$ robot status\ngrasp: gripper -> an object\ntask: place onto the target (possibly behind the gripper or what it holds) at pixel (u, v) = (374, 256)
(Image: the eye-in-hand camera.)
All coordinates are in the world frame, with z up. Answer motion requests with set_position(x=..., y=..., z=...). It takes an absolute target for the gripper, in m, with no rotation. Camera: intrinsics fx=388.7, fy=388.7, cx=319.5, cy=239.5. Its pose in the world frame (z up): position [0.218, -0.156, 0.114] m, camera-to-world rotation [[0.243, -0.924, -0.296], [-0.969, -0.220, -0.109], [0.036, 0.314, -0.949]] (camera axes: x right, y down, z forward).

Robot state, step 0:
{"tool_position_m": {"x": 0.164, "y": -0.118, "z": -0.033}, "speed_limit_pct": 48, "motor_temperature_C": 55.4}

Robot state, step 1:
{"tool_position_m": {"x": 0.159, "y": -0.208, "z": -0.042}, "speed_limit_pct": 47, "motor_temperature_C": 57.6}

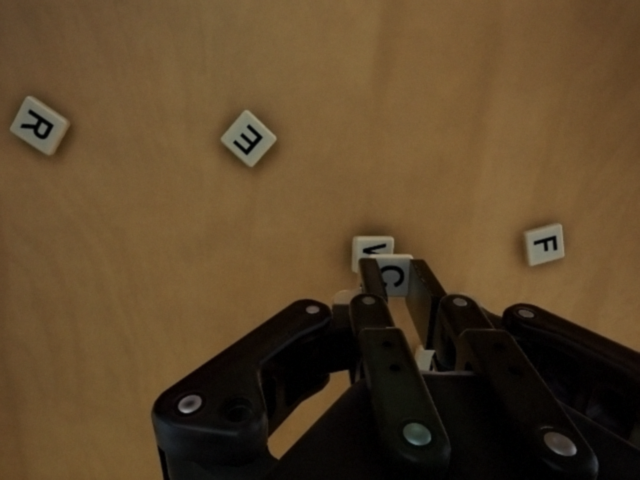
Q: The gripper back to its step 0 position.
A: set_position(x=0.164, y=-0.118, z=-0.033)
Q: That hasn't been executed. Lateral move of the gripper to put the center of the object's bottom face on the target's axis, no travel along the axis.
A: set_position(x=0.159, y=-0.205, z=-0.042)
